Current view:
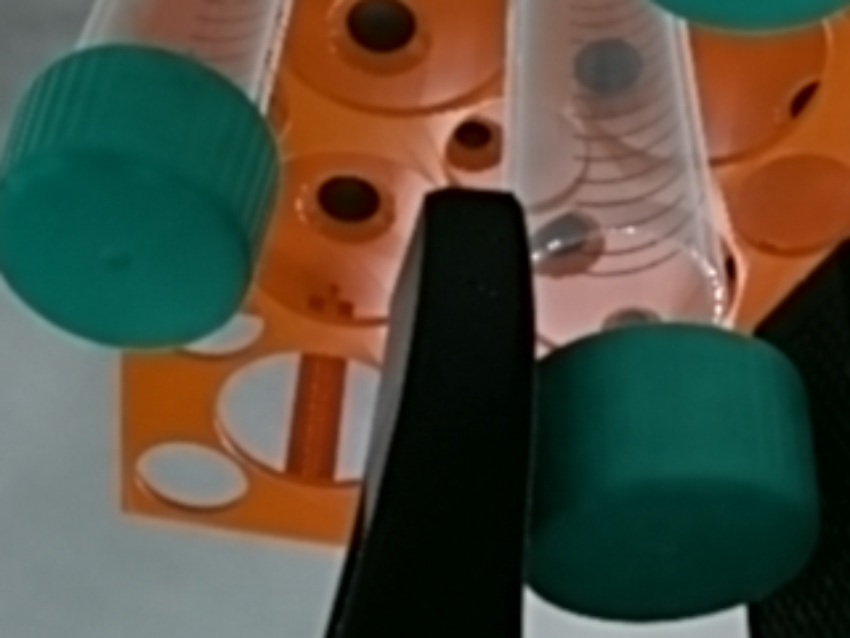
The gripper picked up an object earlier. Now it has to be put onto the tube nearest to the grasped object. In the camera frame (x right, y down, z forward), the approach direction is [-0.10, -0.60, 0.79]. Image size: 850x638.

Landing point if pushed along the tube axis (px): (642, 321)

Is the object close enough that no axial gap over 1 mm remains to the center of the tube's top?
No
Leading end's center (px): (650, 416)
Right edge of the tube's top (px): (728, 300)

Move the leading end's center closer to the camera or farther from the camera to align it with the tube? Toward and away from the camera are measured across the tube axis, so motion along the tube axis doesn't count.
Closer

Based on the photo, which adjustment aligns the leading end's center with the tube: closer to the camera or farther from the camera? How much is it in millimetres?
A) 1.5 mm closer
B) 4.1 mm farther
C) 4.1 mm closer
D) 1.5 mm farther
A
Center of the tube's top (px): (614, 309)

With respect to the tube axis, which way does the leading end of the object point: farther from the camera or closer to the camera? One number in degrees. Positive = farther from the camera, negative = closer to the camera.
-6

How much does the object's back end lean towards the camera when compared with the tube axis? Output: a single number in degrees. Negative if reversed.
-6
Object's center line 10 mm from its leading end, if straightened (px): (661, 533)
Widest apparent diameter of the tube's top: 228 px
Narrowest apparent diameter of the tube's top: 161 px

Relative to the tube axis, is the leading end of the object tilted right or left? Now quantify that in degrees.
Left, 2°

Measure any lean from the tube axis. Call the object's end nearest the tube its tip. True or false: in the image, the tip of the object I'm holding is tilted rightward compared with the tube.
False
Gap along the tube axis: 9.1 mm
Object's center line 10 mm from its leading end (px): (666, 541)
